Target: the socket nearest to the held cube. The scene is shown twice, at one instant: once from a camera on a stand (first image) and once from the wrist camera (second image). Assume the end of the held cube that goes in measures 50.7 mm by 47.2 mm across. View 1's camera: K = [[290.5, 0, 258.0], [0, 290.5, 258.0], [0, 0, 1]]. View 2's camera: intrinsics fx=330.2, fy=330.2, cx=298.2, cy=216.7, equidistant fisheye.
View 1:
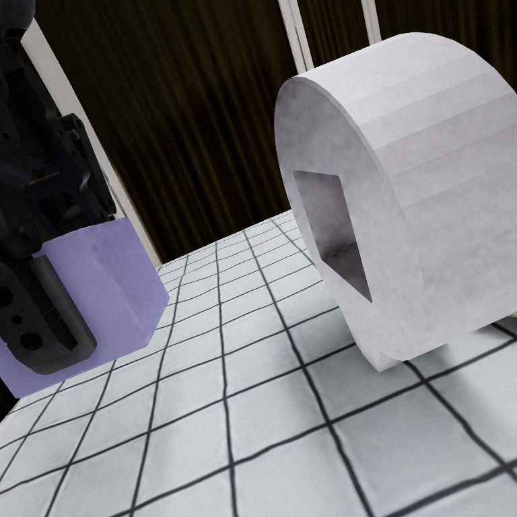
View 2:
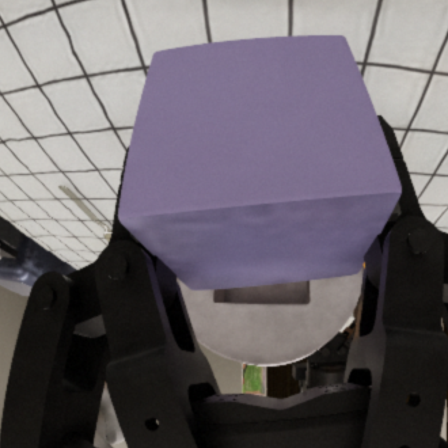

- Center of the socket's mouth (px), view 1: (327, 228)
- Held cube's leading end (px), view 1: (137, 271)
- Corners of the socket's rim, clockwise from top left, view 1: (291, 169), (339, 175), (373, 304), (320, 258)
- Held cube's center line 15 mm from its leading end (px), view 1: (104, 285)
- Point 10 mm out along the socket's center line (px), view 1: (305, 237)
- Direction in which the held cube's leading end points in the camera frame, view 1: [0.92, -0.39, 0.03]
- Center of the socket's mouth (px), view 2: (262, 261)
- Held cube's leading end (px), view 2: (267, 215)
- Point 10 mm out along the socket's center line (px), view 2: (261, 254)
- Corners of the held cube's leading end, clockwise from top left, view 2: (193, 164), (332, 152), (358, 275), (190, 292)
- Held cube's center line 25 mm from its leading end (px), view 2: (263, 170)
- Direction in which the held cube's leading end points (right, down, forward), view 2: [-0.03, 0.46, 0.89]
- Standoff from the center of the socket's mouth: 81.3 mm
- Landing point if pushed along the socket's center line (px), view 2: (275, 283)
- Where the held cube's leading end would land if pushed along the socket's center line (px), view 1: (312, 197)
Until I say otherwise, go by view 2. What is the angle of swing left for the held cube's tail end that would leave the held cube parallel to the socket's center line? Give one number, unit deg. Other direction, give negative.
0
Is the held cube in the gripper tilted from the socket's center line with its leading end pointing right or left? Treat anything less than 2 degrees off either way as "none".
none
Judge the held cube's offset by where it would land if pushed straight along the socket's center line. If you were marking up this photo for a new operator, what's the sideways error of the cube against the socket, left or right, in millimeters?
Right, 5.2 mm
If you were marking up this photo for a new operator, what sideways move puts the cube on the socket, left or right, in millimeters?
Left, 5.2 mm
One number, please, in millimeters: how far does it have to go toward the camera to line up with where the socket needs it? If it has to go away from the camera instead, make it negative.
-14.2 mm
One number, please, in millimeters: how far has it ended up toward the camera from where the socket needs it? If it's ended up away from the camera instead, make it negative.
+14.2 mm
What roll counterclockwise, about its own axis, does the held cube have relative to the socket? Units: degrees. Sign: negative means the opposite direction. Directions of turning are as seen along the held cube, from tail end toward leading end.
7
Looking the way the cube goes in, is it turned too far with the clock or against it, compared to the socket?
Against it
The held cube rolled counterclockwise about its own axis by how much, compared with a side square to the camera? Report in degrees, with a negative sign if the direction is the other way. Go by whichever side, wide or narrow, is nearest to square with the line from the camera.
-1
